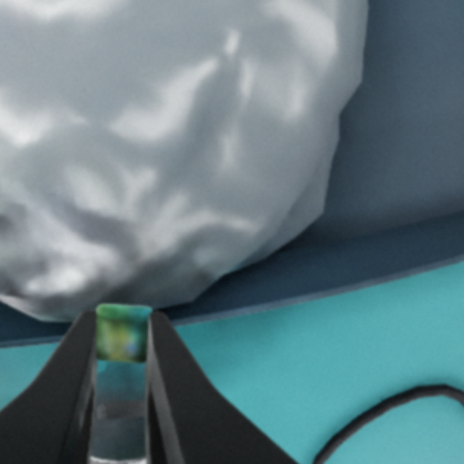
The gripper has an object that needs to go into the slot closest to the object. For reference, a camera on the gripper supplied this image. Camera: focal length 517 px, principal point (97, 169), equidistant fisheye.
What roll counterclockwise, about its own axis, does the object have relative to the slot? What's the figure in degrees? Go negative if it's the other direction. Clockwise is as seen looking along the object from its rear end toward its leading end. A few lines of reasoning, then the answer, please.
Across its leading end, its midline runs from (93, 356) to (148, 360)
Matched to the slot, that would run from (93, 356) to (148, 359)
So it's rolled about 1° clockwise
So: -1
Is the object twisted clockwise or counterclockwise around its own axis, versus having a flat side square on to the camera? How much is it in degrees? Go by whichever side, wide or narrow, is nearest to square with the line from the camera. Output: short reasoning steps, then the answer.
Across its leading end, its midline runs from (93, 356) to (148, 360)
Square to the camera, that would run from (93, 355) to (148, 360)
So it's rolled about 2° counterclockwise
So: Counterclockwise, 2 degrees
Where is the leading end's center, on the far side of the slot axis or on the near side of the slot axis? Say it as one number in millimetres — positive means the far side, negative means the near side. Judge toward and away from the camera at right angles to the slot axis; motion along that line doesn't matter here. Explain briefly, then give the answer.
Leading end at (120, 358), slot at (124, 409)
Gap along the axis ≈ 20.4 mm
Pushed straight in, it lands at (131, 420)
Its miss has a component of 11.7 px to the near side
Scale that way ≈ 2.88 px/mm
Offset = 11.7 / 2.88 = 4.1 mm
So: -4.1
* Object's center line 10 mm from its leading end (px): (124, 322)
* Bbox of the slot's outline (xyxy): [96, 399, 151, 419]
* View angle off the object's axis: 49 degrees
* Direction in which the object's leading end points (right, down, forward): [-0.04, 0.94, 0.34]
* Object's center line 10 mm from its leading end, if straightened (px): (114, 322)
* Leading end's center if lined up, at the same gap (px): (113, 348)
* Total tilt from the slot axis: 11 degrees
